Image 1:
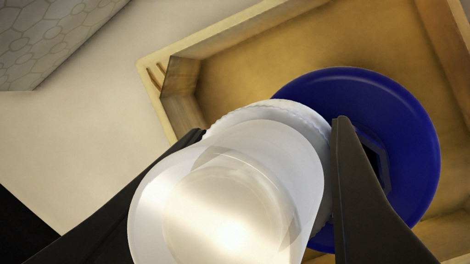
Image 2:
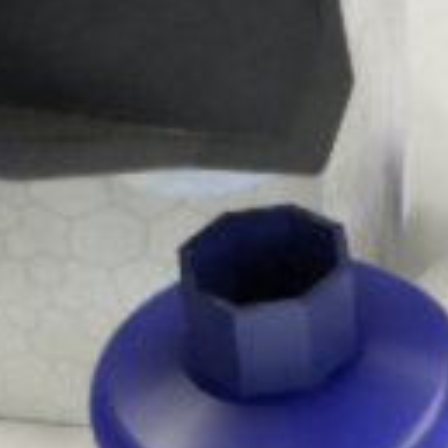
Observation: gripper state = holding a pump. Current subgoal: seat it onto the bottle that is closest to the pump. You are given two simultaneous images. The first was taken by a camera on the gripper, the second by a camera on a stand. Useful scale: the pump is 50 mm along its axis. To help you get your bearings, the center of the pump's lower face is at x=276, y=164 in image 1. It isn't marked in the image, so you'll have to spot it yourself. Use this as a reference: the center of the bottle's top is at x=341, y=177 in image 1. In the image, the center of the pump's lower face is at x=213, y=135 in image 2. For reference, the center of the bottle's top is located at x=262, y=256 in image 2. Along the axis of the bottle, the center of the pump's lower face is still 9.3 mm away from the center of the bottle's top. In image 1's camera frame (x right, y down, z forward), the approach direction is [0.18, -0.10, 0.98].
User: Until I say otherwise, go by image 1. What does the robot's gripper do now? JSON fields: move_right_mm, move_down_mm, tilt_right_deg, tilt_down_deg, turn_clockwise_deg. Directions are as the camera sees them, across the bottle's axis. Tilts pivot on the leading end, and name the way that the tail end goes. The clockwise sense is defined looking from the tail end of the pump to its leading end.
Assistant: {"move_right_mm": 13.7, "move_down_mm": 4.1, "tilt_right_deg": 3, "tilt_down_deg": -1, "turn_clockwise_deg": 0}
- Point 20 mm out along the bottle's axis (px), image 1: x=343, y=197
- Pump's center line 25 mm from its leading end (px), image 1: x=252, y=190
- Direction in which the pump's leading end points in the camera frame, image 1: [0.24, -0.11, 0.97]
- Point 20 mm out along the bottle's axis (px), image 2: x=248, y=114
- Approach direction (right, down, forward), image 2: [0.19, 0.69, 0.70]
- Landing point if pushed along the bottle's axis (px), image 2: x=221, y=197
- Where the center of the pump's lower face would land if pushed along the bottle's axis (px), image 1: x=281, y=157
